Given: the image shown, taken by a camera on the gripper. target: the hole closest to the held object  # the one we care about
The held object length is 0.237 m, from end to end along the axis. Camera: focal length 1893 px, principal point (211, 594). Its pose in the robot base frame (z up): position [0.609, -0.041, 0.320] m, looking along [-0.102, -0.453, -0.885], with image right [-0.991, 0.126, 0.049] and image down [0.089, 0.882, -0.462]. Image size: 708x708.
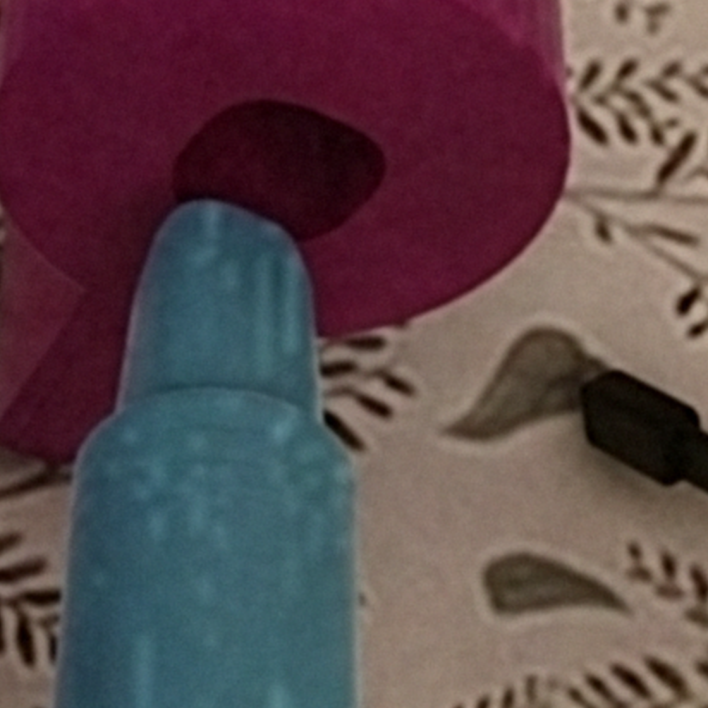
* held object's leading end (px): (224, 242)
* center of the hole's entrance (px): (277, 174)
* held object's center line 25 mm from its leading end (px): (218, 401)
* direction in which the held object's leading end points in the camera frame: [0.03, -0.85, 0.53]
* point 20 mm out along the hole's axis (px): (275, 299)
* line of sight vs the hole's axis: 50°
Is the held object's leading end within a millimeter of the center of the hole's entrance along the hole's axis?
no
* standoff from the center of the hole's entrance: 1.52 cm
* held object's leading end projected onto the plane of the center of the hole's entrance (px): (227, 148)
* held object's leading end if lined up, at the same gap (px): (275, 268)
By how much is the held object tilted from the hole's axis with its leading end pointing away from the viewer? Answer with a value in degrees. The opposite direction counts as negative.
5
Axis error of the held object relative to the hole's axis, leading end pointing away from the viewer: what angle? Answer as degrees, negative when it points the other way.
5
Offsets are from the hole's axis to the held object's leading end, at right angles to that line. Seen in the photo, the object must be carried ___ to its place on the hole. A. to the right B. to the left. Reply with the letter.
A
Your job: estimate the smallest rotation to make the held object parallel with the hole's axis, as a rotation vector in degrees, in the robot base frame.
[-4, 1, 0]
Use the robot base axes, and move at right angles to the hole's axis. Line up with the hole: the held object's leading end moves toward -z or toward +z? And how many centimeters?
0.47 cm -z
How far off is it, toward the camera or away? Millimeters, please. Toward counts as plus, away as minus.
+5.0 mm
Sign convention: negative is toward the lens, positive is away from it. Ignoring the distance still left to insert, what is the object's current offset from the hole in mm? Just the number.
-5.0
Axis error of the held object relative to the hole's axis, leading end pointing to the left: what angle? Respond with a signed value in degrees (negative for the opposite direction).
0
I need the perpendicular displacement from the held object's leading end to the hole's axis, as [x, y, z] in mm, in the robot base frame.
[-6.7, 1.1, -4.7]
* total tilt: 5°
